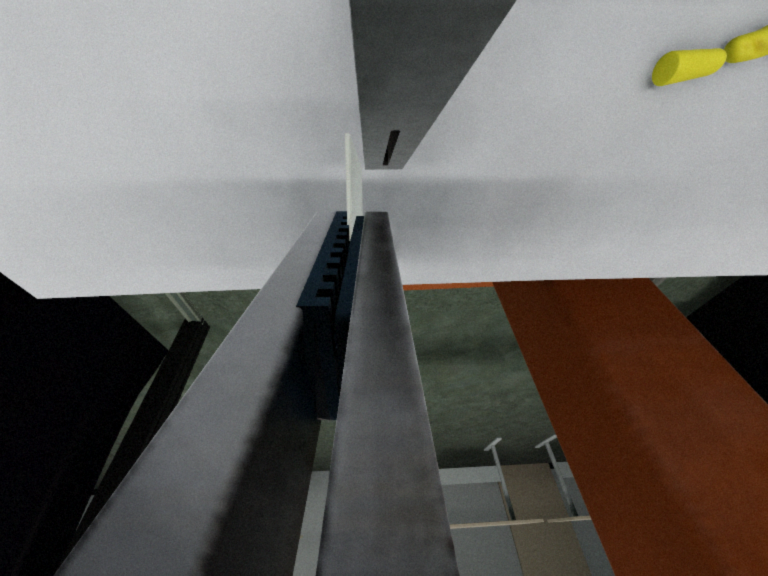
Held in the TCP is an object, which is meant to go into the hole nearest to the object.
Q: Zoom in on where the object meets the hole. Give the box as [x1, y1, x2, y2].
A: [240, 80, 420, 260]
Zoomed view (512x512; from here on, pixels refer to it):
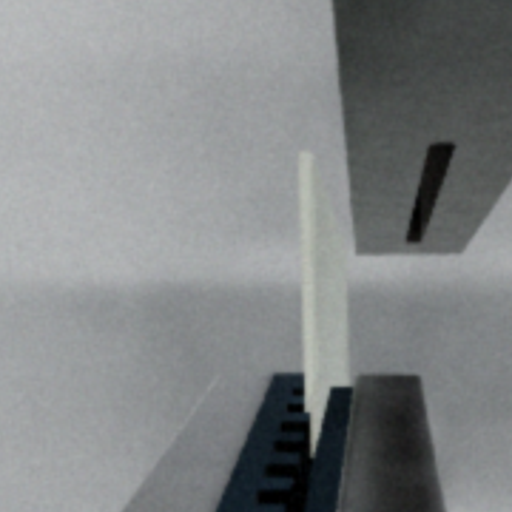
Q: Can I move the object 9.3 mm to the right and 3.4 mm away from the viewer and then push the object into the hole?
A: Not yet. Twist the object 2° clockwise, as seen from its tail end. Then make that move, and push it straight in.
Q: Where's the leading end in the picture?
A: (328, 208)
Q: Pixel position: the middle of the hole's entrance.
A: (424, 205)
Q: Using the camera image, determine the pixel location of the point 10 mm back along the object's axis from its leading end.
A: (330, 319)
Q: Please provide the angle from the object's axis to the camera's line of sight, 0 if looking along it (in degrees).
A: 80°
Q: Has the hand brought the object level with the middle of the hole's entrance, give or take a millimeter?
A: yes
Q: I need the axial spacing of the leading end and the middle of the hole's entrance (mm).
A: 0.9 mm
